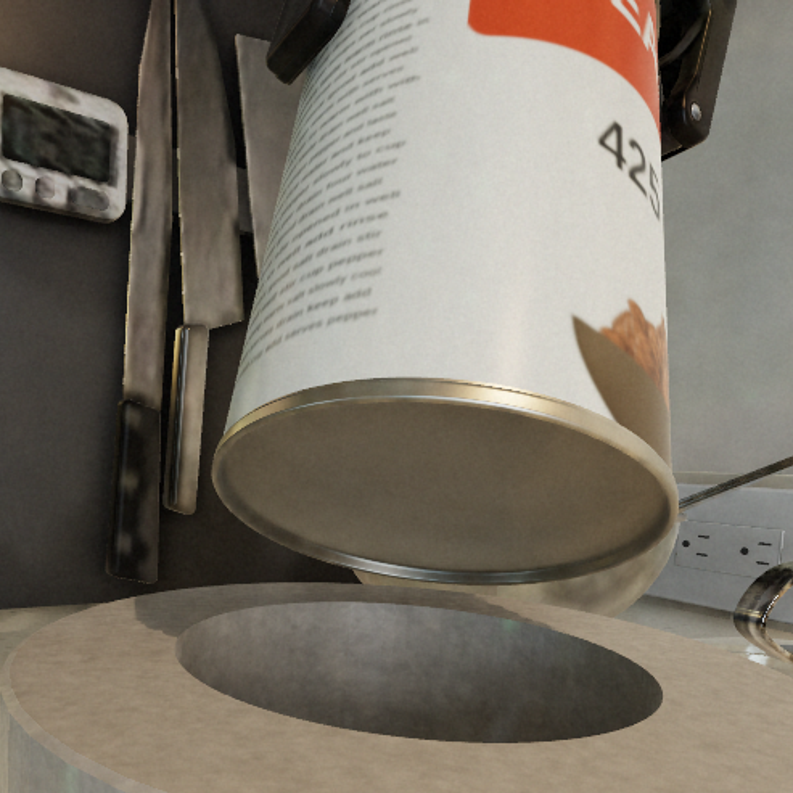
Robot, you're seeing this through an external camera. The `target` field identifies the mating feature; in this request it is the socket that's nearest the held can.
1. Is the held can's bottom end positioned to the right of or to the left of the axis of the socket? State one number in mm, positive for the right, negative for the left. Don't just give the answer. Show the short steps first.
Bottom at (427, 517), socket at (405, 649)
Gap along the axis ≈ 21.9 mm
Pushed straight in, it lands at (419, 643)
Its miss has a component of 13.1 px to the right
Scale that way ≈ 6.0 px/mm
Offset = 13.1 / 6.0 = 2.2 mm
Final answer: 2.2
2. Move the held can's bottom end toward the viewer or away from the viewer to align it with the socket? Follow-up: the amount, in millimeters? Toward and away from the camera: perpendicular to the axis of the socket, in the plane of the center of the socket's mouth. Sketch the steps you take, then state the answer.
Bottom at (427, 517), socket at (405, 649)
Gap along the axis ≈ 21.9 mm
Pushed straight in, it lands at (419, 643)
Its miss has a component of 8.0 px away from the viewer
Scale that way ≈ 1.5 px/mm
Offset = 8.0 / 1.5 = 5.3 mm
Final answer: Toward, 5.3 mm
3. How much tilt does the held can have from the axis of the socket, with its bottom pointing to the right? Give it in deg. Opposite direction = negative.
-2
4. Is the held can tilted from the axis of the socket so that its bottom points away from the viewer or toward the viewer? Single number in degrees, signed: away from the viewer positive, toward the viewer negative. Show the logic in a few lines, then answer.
If it were straight, the held can would be seen about 86° from end-on
It's seen about 112° from end-on
Its upper end leans 112 - 86 = 26° away from the viewer, so its bottom points toward the viewer
Final answer: -26
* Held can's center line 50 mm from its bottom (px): (451, 283)
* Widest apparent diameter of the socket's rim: 490 px
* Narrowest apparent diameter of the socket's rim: 132 px
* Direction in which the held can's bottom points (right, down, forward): [-0.16, 0.92, -0.36]
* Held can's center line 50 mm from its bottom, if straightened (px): (447, 215)
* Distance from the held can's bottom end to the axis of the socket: 5.8 mm
